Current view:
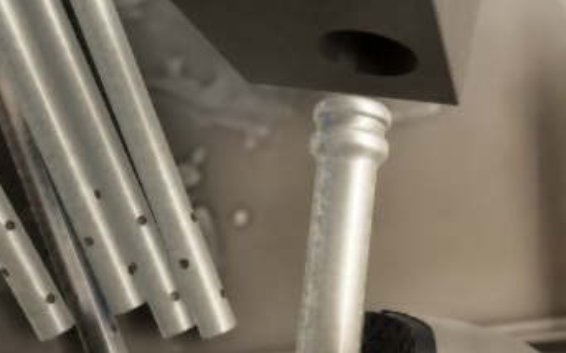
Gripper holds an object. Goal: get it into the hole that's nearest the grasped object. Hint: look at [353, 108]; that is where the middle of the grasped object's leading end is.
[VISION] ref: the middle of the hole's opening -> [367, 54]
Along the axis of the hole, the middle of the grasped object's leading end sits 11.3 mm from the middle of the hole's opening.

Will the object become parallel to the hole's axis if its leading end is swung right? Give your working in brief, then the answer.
Leading end at [353, 108]
30 mm back along its center line: [336, 264]
If it were straight, that would be at [320, 261]
The difference has a component of 16.5 px right
At about 5.44 px/mm, that's 16.5 / 5.44 = 3.0 mm
Its tail end leans asin(3.0 / 30) = 6° that way, so its leading end points left
Answer: Yes
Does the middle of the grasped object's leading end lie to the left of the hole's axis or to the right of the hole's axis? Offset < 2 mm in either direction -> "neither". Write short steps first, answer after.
Leading end at [353, 108], hole at [367, 54]
Gap along the axis ≈ 11.3 mm
Pushed straight in, it lands at [365, 52]
Its miss has a component of 2.1 px left
Scale that way ≈ 5.19 px/mm
Offset = 2.1 / 5.19 = 0.4 mm
Answer: neither
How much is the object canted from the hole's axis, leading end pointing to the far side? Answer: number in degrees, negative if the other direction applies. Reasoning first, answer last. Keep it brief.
If it were straight, the object would be seen about 72° from end-on
It's seen about 71° from end-on
Its tail end leans 72 - 71 = 1° to the near side, so its leading end points to the far side
Answer: 1
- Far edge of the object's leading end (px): [350, 120]
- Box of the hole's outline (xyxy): [316, 30, 418, 76]
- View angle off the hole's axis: 67°
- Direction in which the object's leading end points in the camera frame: [0.11, -0.98, 0.15]
